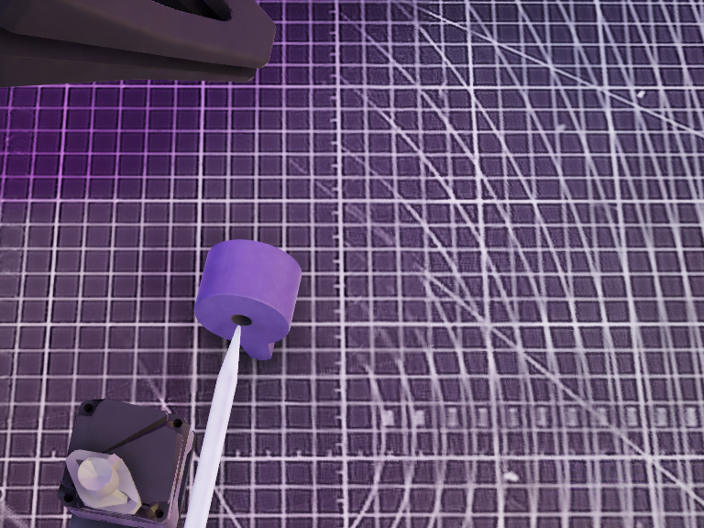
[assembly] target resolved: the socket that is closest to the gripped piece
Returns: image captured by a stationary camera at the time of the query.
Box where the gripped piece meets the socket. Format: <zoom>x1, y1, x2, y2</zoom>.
<zoom>170, 290, 290, 410</zoom>
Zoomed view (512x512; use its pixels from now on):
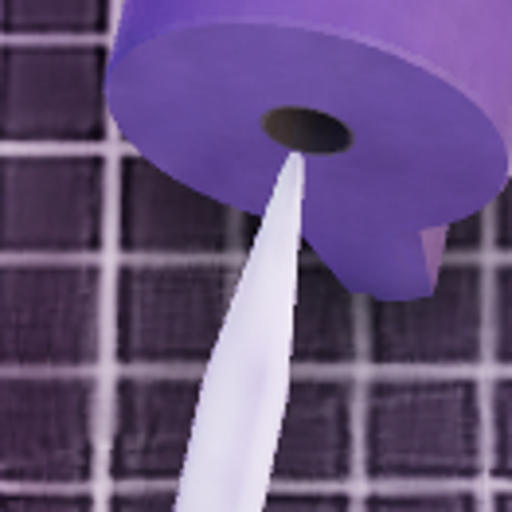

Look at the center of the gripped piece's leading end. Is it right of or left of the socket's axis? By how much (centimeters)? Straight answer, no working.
0.04 cm left

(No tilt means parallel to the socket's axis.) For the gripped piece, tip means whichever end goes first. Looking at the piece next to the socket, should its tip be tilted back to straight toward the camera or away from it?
Its tip should be tilted back away from the camera.

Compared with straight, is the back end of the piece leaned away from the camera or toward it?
Away from the camera

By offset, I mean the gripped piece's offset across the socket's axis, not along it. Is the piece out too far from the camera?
No

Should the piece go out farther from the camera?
Yes

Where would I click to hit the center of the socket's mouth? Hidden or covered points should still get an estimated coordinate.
[307, 130]

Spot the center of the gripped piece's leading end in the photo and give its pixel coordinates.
[296, 154]

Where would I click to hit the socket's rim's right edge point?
[351, 140]

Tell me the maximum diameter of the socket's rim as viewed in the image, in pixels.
88

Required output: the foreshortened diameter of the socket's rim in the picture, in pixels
42

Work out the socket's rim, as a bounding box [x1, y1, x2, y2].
[264, 107, 350, 153]

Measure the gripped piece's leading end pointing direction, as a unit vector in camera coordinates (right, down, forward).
[0.17, -0.90, 0.40]

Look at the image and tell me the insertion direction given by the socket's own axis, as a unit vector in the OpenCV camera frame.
[0.17, -0.84, 0.51]

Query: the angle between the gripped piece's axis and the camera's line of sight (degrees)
69

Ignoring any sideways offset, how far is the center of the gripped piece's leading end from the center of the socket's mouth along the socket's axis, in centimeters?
0.30 cm

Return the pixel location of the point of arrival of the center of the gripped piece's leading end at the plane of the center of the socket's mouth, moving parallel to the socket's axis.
[304, 120]

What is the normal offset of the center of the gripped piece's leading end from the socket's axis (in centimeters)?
0.16
